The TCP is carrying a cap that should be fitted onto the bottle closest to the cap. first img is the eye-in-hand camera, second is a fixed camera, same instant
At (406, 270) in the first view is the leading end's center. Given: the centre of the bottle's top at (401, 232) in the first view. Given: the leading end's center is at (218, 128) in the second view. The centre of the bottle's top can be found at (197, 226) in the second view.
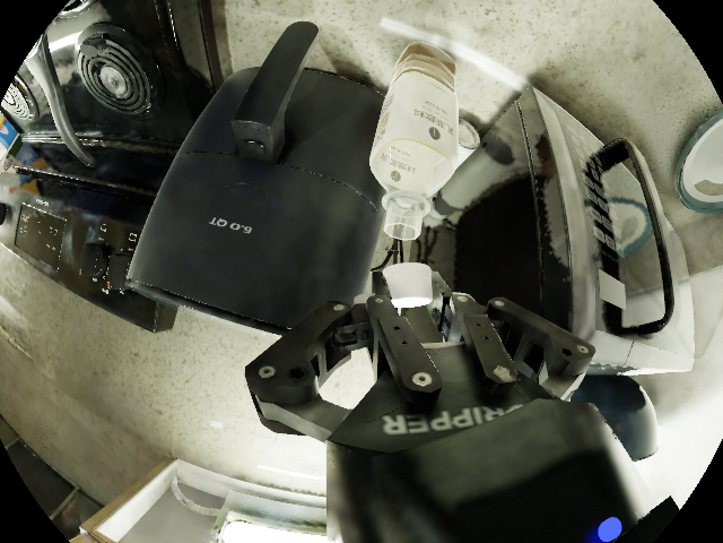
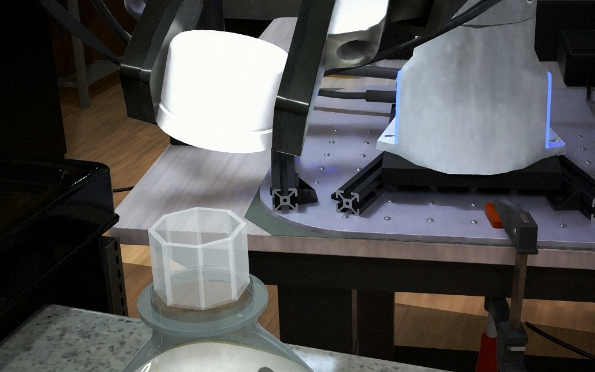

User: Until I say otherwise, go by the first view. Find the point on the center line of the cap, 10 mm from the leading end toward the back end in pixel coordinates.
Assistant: (407, 286)

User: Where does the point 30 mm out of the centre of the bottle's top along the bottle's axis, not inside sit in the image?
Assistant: (394, 276)

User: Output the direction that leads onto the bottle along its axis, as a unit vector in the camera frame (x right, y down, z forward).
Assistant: [0.20, -0.93, 0.29]

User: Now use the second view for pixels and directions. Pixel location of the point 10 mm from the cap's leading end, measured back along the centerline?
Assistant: (225, 88)

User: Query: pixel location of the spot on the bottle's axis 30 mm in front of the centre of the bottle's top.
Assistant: (188, 109)

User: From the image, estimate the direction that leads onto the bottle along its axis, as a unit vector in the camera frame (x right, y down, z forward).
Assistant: [0.03, 0.92, 0.39]

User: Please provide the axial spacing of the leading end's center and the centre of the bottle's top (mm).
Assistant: 25.2

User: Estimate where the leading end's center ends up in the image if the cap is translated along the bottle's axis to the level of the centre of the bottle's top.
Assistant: (225, 225)

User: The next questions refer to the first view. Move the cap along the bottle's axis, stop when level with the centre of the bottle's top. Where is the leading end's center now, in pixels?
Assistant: (412, 233)

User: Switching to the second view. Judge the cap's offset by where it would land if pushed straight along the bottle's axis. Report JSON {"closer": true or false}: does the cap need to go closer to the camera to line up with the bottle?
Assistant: {"closer": false}

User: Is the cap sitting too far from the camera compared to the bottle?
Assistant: No

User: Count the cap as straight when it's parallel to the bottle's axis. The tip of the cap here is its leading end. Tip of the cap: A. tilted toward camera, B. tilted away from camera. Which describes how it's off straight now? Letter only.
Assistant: B

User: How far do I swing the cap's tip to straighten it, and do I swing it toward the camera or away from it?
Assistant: 2°, toward the camera

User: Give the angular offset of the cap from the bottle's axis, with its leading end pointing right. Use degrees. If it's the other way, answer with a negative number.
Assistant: -12

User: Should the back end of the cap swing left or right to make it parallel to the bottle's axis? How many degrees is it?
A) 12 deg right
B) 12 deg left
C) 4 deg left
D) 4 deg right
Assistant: B
